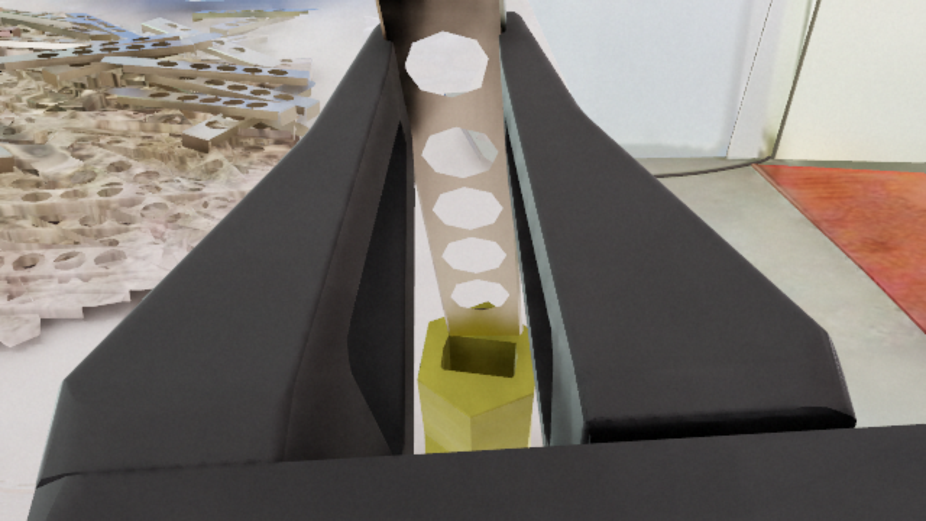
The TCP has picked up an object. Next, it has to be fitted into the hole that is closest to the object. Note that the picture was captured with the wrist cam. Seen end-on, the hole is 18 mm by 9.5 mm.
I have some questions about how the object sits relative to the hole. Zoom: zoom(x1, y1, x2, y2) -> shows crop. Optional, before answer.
zoom(260, 120, 600, 460)
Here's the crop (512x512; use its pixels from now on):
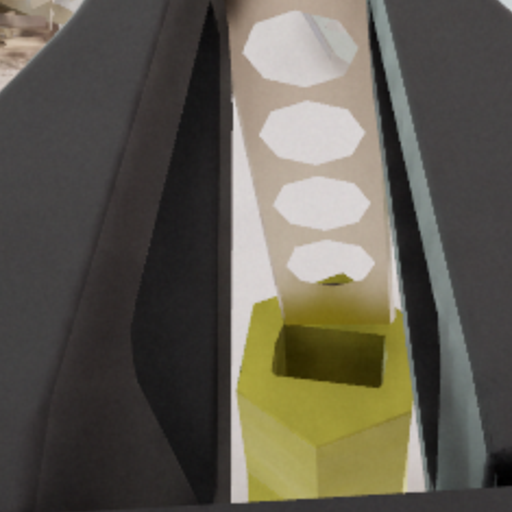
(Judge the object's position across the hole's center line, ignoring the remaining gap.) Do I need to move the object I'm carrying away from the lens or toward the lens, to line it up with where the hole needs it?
I need to move it toward the lens.
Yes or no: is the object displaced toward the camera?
No
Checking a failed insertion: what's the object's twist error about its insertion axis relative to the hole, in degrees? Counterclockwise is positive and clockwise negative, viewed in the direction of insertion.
6°
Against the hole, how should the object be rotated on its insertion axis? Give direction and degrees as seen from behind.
Clockwise 6°
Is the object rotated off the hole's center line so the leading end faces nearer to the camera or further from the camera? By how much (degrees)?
0 degrees
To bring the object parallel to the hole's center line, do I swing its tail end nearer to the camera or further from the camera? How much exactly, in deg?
0 degrees
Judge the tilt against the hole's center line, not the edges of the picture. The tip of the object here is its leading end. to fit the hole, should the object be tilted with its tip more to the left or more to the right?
left
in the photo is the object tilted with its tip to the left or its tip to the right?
right
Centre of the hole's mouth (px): (330, 355)
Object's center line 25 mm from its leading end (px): (327, 212)
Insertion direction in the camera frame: [0.02, 0.58, 0.82]
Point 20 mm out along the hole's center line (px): (330, 289)
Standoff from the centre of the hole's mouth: 9.7 mm
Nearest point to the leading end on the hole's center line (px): (330, 324)
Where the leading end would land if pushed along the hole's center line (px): (338, 336)
